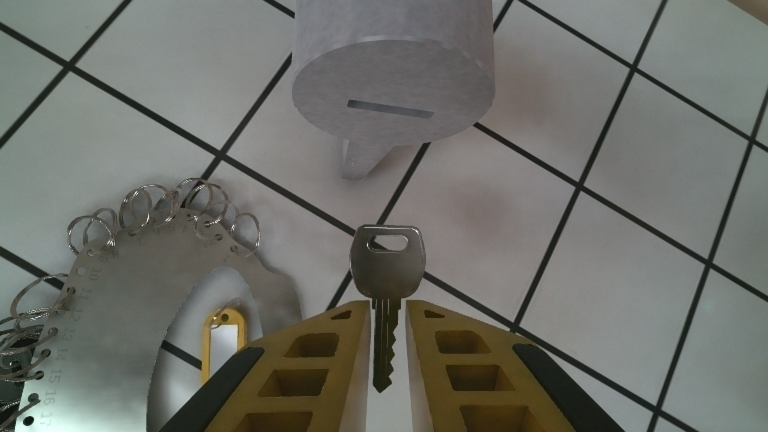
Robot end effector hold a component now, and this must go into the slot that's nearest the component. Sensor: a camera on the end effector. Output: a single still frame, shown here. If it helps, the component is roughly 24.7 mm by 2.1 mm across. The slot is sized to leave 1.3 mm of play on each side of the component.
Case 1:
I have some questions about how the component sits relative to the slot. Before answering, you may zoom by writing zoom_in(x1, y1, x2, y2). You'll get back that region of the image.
zoom_in(200, 22, 610, 432)
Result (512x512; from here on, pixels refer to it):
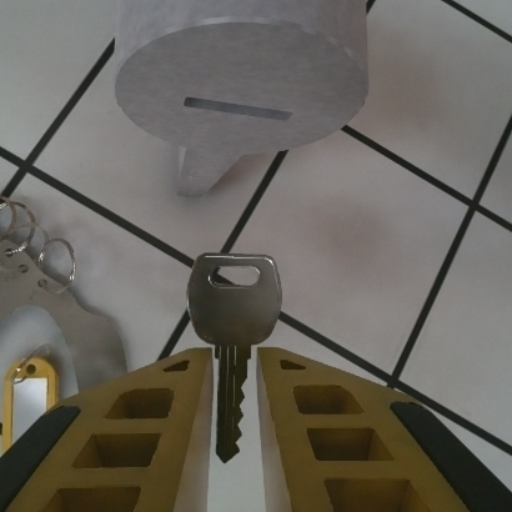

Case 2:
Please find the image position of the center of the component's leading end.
(235, 253)

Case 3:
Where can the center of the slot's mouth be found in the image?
(239, 109)

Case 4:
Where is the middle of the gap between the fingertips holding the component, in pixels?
(232, 362)

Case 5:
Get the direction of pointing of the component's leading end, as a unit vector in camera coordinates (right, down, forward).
[0.03, -1.00, 0.06]

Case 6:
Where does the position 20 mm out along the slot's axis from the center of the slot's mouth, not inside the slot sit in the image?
(238, 187)

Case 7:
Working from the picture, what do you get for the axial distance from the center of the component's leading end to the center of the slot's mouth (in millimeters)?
35

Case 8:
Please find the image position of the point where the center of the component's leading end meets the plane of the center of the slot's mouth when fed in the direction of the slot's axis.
(238, 125)

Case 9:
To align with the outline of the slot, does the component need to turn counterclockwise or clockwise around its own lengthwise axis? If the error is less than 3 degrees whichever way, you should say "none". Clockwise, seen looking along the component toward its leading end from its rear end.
Clockwise

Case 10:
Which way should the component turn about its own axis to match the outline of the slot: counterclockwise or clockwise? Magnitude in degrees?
9 degrees clockwise

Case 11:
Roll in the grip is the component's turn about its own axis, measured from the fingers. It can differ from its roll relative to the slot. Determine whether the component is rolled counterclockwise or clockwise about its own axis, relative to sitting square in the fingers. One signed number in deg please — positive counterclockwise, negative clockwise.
-6

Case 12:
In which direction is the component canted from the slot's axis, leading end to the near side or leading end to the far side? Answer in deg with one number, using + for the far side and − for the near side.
-5

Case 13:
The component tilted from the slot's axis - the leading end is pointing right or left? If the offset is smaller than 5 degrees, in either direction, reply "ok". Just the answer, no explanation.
ok

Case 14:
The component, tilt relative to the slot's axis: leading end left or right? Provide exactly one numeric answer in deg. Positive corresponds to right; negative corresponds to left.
+1

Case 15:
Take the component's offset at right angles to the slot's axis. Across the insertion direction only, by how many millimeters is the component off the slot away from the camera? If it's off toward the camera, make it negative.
+9 mm

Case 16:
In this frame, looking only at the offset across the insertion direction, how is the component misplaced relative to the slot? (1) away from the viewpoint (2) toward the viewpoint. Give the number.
1
